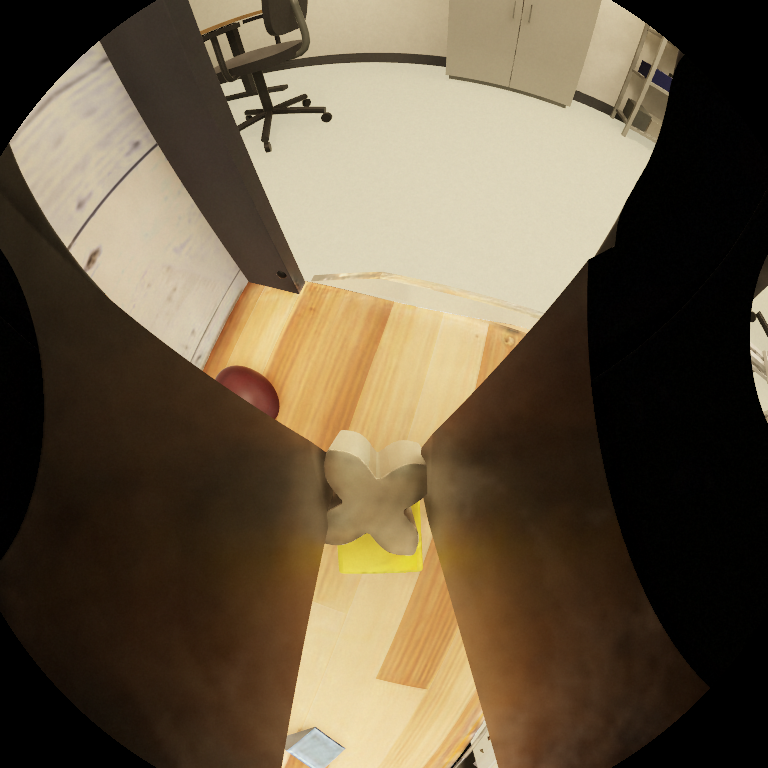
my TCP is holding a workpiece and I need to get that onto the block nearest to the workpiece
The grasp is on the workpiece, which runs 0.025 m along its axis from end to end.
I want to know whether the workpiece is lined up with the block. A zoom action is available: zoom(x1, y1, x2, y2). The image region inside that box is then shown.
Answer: zoom(170, 250, 530, 610)
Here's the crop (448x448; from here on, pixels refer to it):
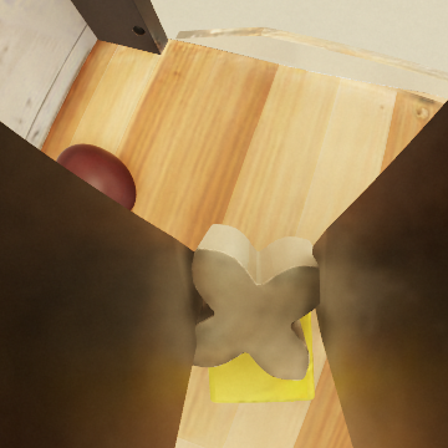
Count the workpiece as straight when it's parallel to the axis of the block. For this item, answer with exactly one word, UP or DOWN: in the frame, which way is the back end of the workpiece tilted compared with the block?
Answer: DOWN
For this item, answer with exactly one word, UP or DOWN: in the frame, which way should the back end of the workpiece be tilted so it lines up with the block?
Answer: UP
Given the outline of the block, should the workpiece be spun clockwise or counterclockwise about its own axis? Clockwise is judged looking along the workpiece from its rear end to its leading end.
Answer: Counterclockwise
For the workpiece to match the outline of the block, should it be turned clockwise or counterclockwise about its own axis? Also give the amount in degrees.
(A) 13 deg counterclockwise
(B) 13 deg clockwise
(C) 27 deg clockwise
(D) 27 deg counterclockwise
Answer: A
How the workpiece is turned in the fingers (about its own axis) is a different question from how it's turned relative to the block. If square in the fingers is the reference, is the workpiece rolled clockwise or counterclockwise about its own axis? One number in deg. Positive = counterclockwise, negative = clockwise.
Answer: -13
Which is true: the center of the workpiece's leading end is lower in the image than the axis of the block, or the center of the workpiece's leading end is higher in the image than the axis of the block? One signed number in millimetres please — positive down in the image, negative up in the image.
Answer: -20.1
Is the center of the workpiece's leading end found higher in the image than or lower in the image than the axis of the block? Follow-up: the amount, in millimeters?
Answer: 20.1 mm higher
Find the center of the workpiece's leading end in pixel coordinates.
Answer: (252, 278)
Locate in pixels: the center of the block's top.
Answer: (258, 352)
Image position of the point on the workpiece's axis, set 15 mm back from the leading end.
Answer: (252, 300)
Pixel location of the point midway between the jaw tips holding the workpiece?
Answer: (250, 270)
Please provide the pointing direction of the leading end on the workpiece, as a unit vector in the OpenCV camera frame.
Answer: [-0.03, -0.02, 1.00]
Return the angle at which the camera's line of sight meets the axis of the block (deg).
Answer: 11
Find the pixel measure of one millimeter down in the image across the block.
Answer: 3.6
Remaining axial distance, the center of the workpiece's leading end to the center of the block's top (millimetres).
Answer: Unclear when looking along the axis: probably 4 to 15 mm. A look from the side would help.
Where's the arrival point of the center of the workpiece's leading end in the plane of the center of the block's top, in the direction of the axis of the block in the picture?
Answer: (255, 278)
